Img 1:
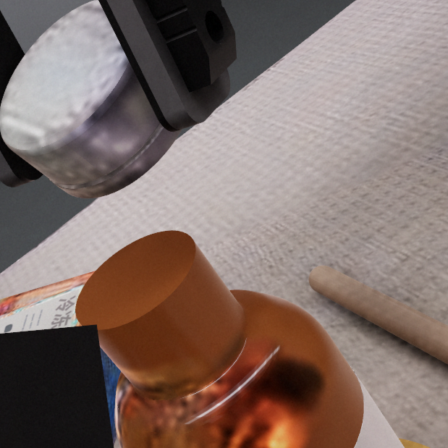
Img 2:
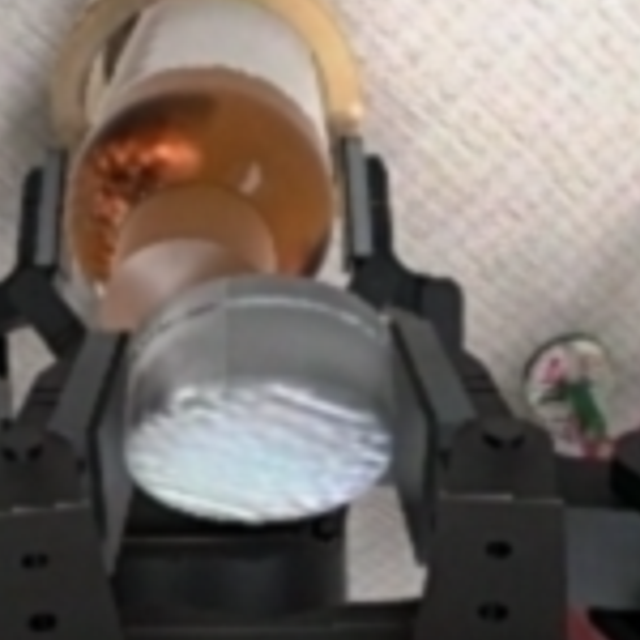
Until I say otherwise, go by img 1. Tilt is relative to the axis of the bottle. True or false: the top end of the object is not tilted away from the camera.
True
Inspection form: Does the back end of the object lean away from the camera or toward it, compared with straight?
The back end leans 15° toward the camera.
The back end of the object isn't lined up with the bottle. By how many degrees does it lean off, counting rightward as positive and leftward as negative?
-13°
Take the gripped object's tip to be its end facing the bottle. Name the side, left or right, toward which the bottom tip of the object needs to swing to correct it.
left
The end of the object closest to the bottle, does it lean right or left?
It leans right.
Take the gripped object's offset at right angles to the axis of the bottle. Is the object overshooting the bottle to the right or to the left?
right
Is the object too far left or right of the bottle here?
right
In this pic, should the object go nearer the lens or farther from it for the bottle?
Nearer
